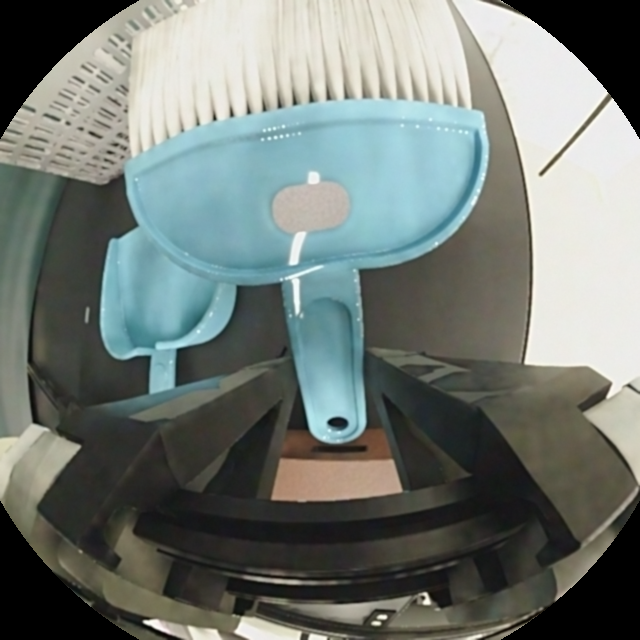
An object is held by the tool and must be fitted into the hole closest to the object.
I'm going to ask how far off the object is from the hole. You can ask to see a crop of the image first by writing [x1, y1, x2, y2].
[240, 260, 480, 500]
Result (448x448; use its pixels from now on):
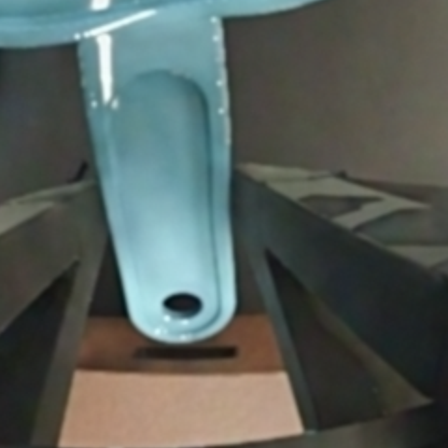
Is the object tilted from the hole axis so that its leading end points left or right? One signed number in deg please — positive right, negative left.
+1
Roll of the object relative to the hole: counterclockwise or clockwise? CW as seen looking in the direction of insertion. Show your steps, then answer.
Across its leading end, its midline runs from [161, 335] to [206, 332]
Matched to the hole, that would run from [161, 332] to [206, 334]
So it's rolled about 9° counterclockwise
Answer: counterclockwise
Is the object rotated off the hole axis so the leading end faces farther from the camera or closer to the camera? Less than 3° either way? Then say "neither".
farther
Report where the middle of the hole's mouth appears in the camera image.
[185, 353]
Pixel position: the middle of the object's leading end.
[183, 333]
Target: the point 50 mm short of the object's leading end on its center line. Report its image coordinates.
[169, 186]
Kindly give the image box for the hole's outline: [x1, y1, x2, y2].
[134, 346, 235, 358]
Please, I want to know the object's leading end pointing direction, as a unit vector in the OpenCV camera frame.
[0.10, 0.90, 0.43]
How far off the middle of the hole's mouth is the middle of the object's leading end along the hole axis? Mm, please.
7.0 mm
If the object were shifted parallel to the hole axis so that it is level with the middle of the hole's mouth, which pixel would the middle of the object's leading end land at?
[185, 355]
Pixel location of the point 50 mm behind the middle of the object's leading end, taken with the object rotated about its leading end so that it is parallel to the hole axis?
[170, 153]
